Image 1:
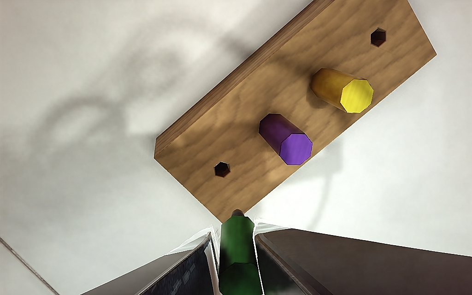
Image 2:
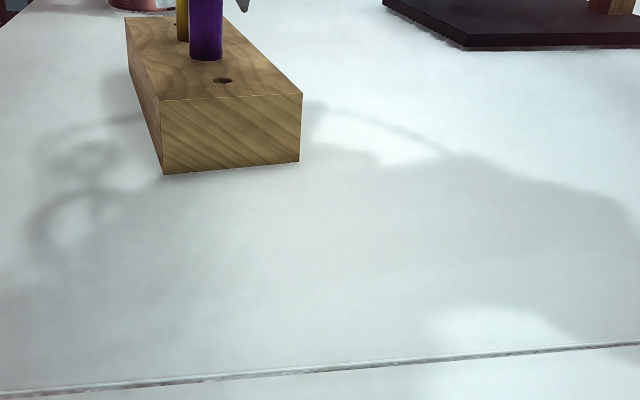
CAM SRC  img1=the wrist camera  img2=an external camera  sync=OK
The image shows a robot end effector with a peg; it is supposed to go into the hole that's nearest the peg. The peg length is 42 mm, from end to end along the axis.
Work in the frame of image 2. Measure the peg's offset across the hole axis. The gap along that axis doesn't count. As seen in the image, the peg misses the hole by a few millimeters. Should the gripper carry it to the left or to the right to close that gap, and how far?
To the left, 7.0 mm
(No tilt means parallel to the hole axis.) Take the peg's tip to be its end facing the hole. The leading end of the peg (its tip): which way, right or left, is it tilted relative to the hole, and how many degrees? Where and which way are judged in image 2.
Right, 9°
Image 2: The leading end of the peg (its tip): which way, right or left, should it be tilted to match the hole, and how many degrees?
Left, 9°
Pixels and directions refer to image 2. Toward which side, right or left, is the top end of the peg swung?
left
